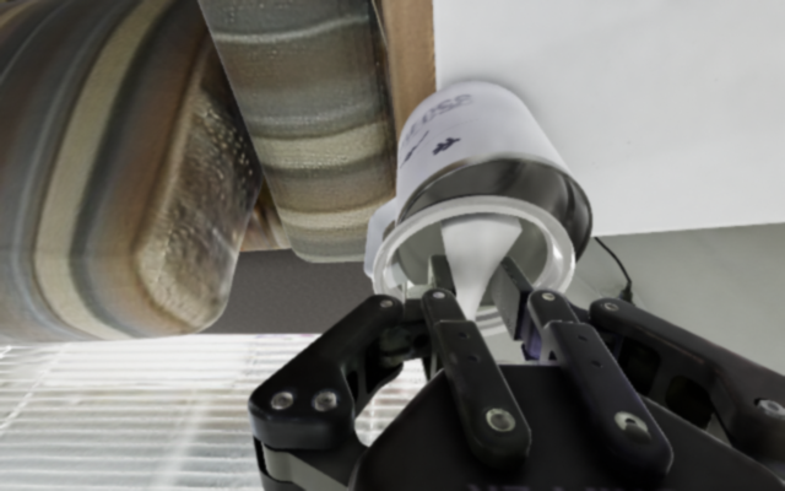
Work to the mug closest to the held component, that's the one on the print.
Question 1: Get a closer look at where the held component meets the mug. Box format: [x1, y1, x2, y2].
[260, 30, 680, 450]
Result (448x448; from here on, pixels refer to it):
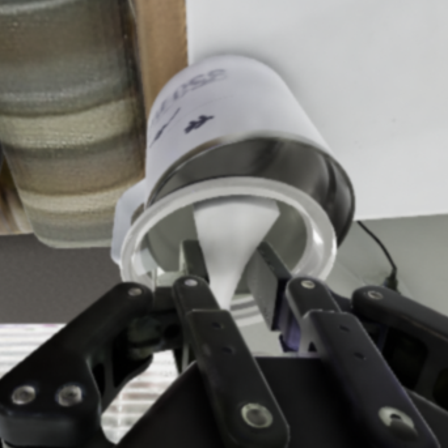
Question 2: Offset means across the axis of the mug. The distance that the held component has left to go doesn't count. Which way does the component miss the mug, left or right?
left
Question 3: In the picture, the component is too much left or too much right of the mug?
Too much left
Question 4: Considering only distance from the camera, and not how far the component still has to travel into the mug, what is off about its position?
It is too far from the camera
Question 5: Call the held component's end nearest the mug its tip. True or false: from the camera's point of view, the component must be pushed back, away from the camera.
False
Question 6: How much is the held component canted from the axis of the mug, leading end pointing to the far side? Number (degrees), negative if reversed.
-1
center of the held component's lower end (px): [221, 251]
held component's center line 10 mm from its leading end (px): [224, 268]
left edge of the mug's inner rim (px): [150, 249]
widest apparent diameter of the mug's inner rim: 207 px
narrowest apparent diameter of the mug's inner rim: 148 px
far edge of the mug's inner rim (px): [257, 291]
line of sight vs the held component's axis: 47°
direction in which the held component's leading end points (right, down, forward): [0.02, -0.68, 0.73]
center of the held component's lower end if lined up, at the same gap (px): [246, 233]
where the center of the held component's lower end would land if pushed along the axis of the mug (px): [220, 248]
